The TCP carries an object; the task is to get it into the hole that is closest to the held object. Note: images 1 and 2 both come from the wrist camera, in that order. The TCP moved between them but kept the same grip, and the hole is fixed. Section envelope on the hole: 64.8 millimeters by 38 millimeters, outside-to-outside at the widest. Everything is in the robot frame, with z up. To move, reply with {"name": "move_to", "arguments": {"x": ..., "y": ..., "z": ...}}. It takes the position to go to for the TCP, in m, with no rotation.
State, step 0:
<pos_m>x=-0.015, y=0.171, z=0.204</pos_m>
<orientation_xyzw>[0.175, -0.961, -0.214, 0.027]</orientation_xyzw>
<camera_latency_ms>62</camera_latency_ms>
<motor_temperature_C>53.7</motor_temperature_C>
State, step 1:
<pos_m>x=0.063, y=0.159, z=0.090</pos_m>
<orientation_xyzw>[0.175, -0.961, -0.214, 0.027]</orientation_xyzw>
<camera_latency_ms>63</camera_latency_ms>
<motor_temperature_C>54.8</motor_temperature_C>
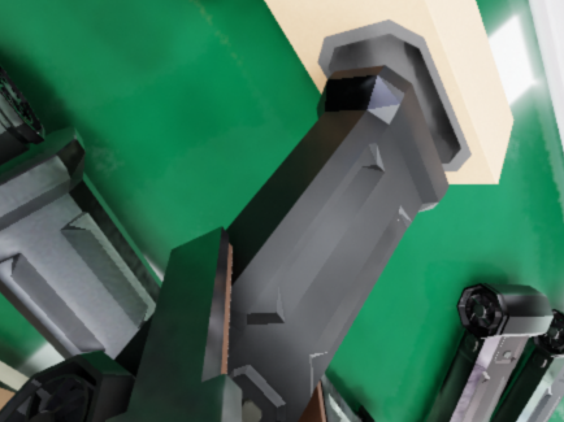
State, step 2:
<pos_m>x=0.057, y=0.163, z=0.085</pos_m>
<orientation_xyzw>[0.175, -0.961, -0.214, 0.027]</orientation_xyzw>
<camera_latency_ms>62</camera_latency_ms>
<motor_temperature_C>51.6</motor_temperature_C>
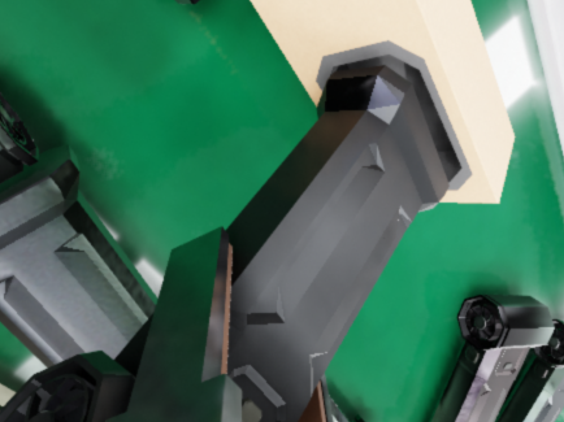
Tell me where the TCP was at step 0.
x=-0.015, y=0.171, z=0.204
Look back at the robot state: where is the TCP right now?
x=0.057, y=0.163, z=0.085
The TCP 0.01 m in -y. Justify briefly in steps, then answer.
Now at x=0.057, y=0.163, z=0.085
Move by x=0.000, y=-0.010, z=0.000
x: 0.057 + 0.000 = 0.057
y: 0.163 - 0.010 = 0.153
z: 0.085 + 0.000 = 0.085
So: {"name": "move_to", "arguments": {"x": 0.057, "y": 0.153, "z": 0.085}}
